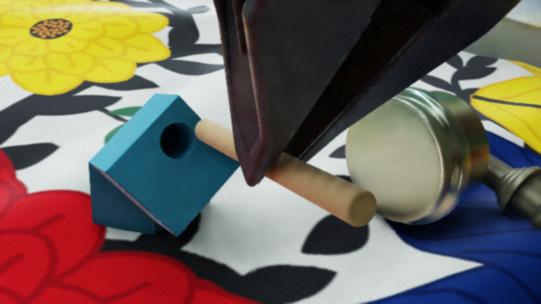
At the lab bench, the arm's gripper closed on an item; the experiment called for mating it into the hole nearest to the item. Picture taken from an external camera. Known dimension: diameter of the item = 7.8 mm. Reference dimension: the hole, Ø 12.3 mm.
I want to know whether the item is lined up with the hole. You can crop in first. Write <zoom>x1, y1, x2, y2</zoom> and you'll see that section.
<zoom>130, 50, 280, 200</zoom>
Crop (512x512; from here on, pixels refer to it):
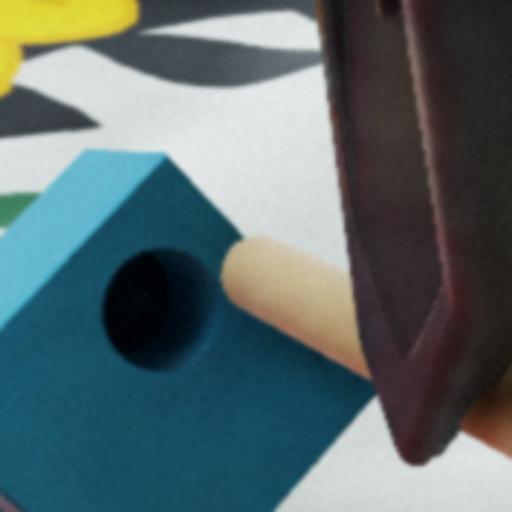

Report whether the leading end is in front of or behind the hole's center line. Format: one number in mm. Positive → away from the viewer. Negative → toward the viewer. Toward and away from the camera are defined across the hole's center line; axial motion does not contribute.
7.9

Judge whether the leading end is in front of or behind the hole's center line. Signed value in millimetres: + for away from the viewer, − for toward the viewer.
7.9

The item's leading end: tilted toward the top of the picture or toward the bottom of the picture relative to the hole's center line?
Up

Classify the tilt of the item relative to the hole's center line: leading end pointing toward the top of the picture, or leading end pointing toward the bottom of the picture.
Up

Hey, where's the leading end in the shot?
(256, 272)

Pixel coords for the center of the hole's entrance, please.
(163, 310)

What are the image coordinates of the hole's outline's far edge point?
(220, 322)

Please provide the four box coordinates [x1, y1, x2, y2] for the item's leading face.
[219, 233, 292, 310]

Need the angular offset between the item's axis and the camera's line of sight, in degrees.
23°

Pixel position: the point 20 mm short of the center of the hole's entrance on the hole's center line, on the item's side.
(239, 330)

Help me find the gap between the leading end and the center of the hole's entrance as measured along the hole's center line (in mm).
1.9 mm

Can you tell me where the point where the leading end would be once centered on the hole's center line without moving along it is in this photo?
(169, 311)

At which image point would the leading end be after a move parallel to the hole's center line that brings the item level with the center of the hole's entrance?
(249, 270)

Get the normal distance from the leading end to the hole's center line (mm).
9.8 mm
